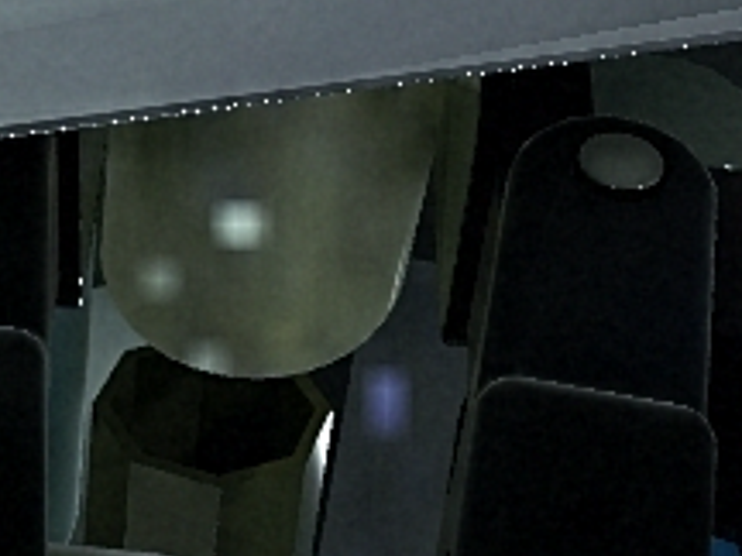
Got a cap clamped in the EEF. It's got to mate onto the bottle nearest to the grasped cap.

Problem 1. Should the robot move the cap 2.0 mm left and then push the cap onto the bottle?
Not yet. Tilt the cap's tail end 13.7 degrees farther from the camera, pivoting on its lower end. Then make that move, and slide it straight on.
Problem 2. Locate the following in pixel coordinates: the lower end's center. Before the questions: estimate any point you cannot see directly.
[251, 263]
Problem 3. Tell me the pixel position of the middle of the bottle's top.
[212, 406]
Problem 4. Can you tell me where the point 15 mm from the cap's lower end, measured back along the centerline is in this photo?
[266, 139]
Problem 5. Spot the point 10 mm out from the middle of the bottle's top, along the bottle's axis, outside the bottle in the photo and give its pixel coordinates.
[222, 316]
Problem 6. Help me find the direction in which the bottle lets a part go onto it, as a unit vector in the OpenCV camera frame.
[-0.06, 0.77, 0.63]
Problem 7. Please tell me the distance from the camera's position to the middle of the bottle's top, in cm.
19.6 cm
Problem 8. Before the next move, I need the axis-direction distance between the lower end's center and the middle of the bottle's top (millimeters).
16.0 mm
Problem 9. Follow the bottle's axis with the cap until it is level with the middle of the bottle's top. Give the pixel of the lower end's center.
[235, 411]
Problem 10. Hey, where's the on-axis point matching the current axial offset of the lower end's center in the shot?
[228, 258]
